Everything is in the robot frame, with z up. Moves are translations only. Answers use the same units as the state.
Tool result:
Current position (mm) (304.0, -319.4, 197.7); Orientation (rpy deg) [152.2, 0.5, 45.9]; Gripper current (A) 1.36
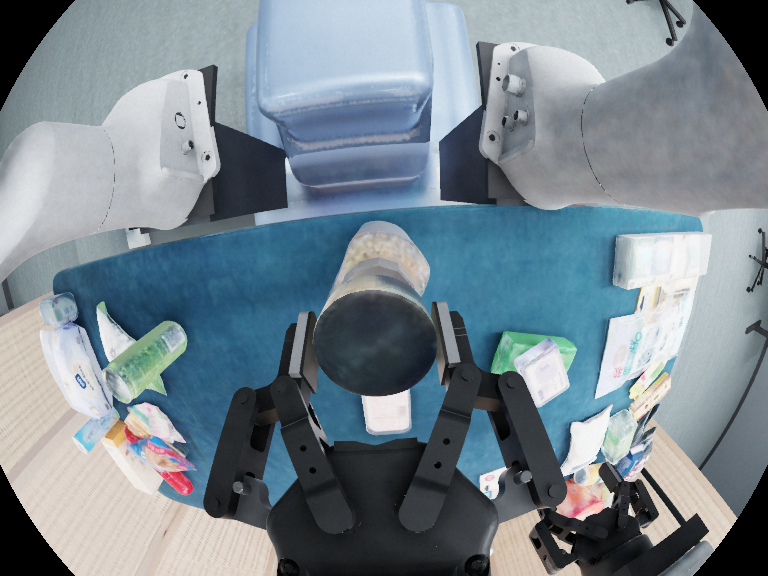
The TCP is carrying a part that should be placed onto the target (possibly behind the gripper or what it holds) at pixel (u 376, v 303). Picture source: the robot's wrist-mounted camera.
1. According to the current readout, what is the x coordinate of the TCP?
304.0 mm

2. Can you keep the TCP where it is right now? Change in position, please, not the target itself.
(0.0, 0.0, 0.0)
